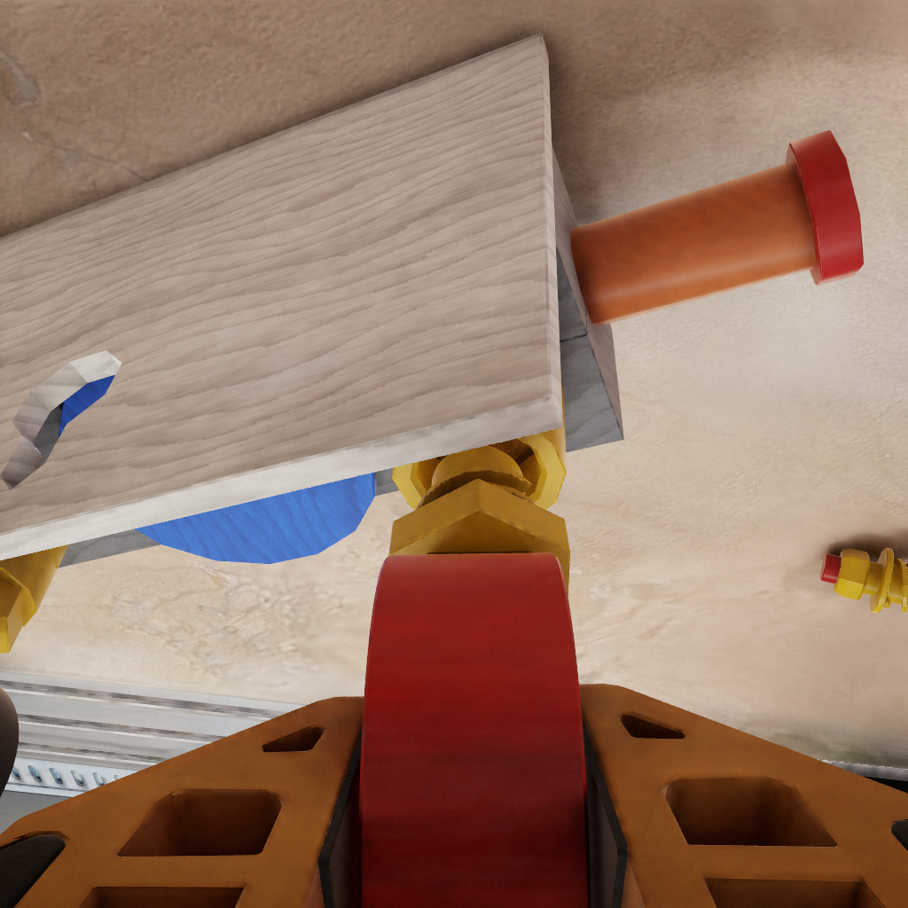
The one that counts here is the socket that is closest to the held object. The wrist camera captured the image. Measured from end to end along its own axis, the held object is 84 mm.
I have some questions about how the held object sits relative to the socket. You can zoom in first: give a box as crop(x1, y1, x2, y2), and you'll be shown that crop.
crop(280, 340, 750, 810)
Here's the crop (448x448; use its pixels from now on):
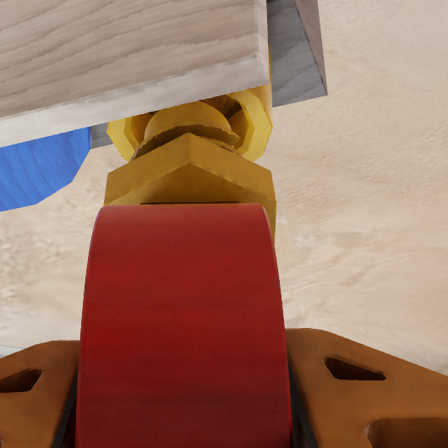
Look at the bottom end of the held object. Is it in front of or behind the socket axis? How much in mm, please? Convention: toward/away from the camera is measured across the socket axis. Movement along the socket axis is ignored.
in front, 3.8 mm
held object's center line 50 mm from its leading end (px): (192, 354)
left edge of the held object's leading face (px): (146, 131)
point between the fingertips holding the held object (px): (184, 366)
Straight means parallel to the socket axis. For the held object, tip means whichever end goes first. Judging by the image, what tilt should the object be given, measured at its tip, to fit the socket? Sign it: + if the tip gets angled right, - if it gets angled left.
2°
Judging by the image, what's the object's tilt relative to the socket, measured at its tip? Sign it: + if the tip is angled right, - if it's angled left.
-2°
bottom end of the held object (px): (188, 132)
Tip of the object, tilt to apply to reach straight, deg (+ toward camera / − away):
14°
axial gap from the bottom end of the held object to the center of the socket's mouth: 4.2 mm
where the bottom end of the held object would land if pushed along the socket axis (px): (189, 115)
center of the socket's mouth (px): (188, 130)
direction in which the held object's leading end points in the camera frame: [0.01, -0.51, 0.86]
